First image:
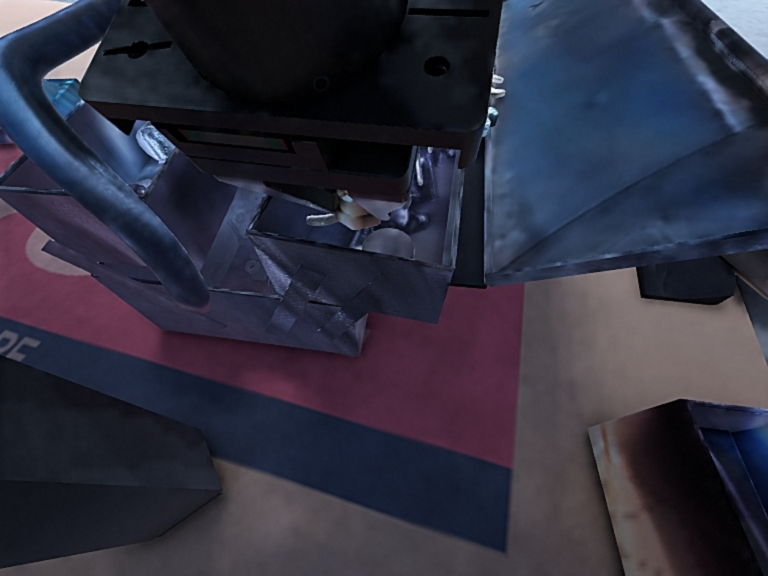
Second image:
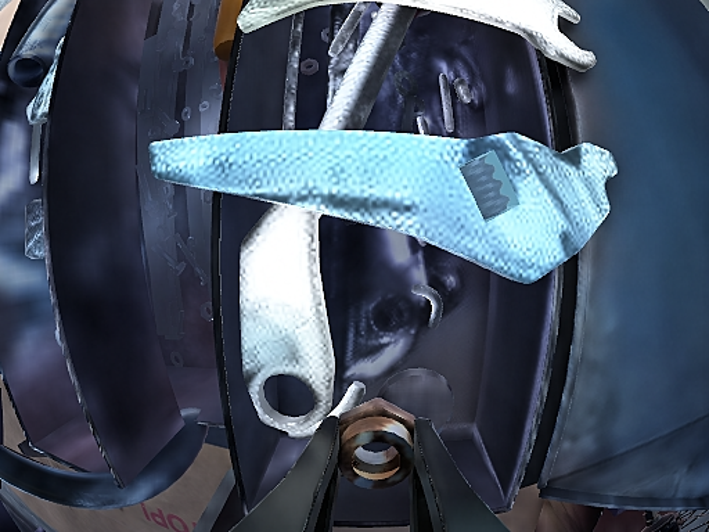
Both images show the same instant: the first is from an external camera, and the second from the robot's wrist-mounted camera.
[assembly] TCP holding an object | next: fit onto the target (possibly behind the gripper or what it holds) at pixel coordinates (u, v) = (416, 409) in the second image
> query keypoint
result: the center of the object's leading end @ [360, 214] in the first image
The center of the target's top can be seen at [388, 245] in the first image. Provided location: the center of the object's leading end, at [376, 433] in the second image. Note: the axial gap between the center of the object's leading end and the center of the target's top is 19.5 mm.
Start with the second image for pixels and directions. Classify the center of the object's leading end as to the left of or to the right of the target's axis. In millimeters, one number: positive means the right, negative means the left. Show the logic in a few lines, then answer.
Leading end at [376, 433], target at [416, 409]
Gap along the axis ≈ 19.5 mm
Pushed straight on, it lands at [374, 405]
Its miss has a component of 40.1 px to the left
Scale that way ≈ 2.61 px/mm
Offset = 40.1 / 2.61 = 15.4 mm
=> -15.4

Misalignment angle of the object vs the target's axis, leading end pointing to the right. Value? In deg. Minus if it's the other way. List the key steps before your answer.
Leading end at [376, 433]
10 mm back along its center line: [376, 450]
If it were straight, that would be at [377, 452]
The difference has a component of 0.7 px to the left
At about 3.36 px/mm, that's 0.7 / 3.36 = 0.2 mm
Its rear end leans asin(0.2 / 10) = 1° that way, so its leading end points to the right
=> 1

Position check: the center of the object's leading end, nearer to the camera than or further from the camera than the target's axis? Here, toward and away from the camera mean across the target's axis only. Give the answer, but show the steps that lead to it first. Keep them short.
The second image: leading end at [376, 433], target at [416, 409]
The first image: leading end at [360, 214], target at [388, 245]
Let g be the gap along the axis, d the offset away from the second image's camera, and s the offset to the right in the second image
s ≈ -15.3 mm
In the second image it looks 4.3 mm out along the axis: 0.53 g + 0.84 d + 0.1 s = 4.3
In the first image it looks 16.8 mm out along the axis: 0.66 g - 0.75 d + 0.01 s = 16.8
Solving: g = 19.6 mm, d = -5.4 mm
=> Nearer
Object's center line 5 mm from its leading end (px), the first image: [360, 206]
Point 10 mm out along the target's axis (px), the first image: [388, 233]
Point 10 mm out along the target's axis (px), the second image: [420, 423]
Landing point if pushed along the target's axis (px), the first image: [362, 238]

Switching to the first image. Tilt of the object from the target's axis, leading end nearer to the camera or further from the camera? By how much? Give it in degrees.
5 deg nearer

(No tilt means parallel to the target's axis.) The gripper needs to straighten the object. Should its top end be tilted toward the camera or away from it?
toward

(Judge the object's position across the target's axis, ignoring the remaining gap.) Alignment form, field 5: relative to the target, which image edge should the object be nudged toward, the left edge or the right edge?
Right edge

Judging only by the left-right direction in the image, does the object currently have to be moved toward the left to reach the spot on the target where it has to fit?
No
